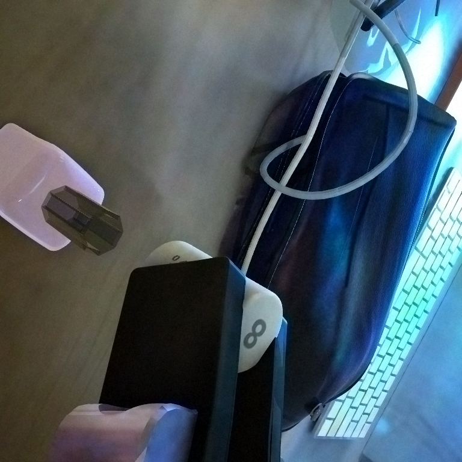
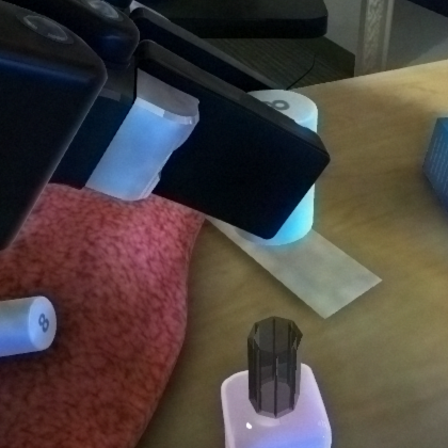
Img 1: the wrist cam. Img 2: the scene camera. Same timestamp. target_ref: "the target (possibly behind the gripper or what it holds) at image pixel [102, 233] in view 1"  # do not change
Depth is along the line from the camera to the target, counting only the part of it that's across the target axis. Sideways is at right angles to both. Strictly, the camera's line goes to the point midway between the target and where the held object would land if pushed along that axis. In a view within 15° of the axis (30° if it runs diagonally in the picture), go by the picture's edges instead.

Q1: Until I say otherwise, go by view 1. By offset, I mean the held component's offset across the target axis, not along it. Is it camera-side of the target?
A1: Yes.
